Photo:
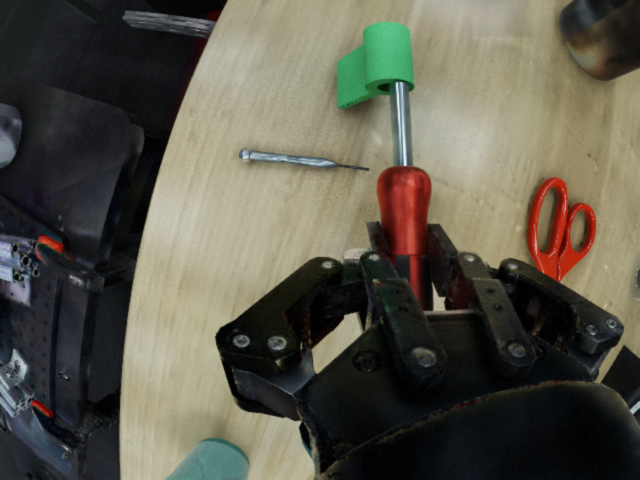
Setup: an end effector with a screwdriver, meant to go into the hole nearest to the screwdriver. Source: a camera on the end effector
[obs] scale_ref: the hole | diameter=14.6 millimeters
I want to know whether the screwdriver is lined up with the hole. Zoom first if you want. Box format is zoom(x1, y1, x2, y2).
zoom(350, 40, 450, 140)
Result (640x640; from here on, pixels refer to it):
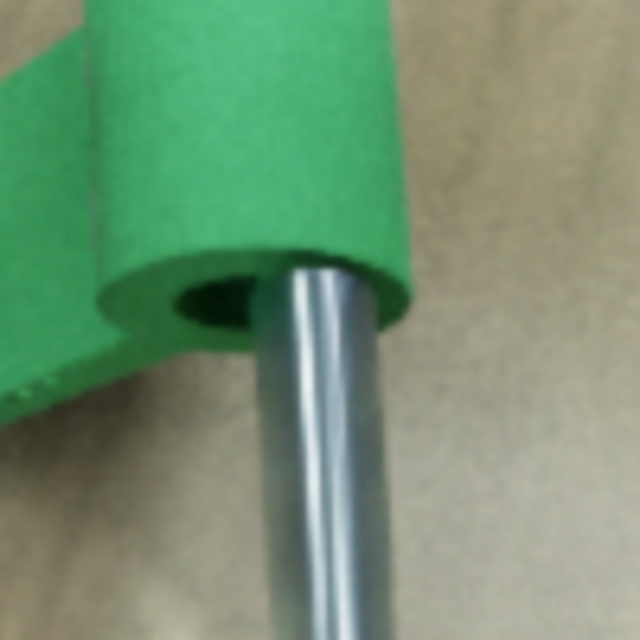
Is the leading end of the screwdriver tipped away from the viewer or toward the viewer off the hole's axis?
Away
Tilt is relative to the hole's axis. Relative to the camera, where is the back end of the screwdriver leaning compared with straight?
Toward the camera
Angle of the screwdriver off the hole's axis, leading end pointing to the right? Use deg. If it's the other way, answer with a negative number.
-1
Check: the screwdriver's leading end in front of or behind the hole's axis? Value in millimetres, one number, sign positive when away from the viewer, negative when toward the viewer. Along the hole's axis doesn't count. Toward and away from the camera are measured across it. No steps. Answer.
-6.6
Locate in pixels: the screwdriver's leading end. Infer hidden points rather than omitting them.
(311, 294)
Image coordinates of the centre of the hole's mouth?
(254, 304)
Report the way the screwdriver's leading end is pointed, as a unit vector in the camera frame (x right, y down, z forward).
[0.00, -1.00, 0.02]
